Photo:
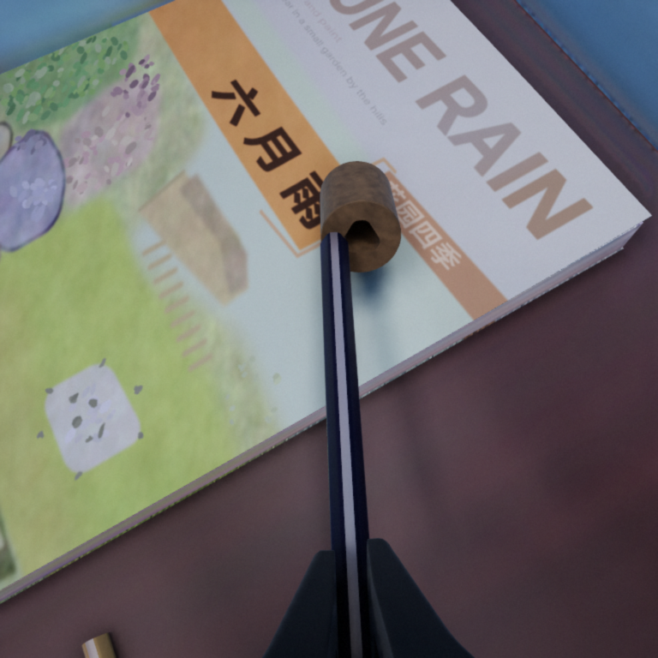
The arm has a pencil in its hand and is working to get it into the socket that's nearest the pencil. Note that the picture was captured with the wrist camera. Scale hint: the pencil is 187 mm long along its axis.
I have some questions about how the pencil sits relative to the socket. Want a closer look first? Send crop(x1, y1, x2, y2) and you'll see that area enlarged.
crop(230, 180, 400, 350)
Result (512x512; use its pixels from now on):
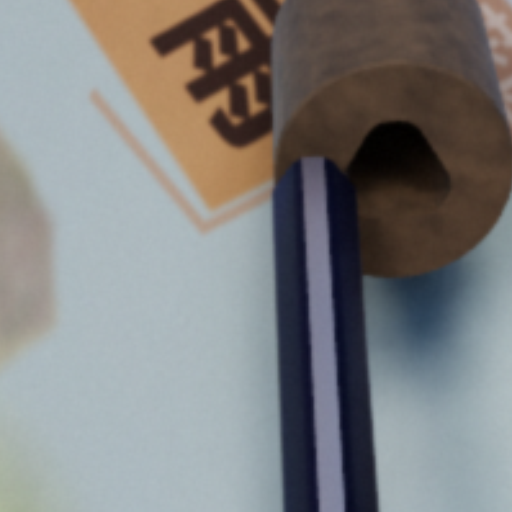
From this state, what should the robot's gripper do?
Swing the pencil's rear end 19 degrees to the near side, pivoting on its leading end. Move the pencil 6.9 mm right. Then slide it straight in.
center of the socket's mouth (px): [394, 175]
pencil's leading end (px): [313, 187]
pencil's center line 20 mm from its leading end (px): [323, 375]
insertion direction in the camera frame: [-0.02, -0.59, 0.81]
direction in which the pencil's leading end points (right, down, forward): [-0.04, -0.82, 0.57]
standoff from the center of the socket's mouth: 1.2 mm
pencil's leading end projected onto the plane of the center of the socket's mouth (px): [313, 180]
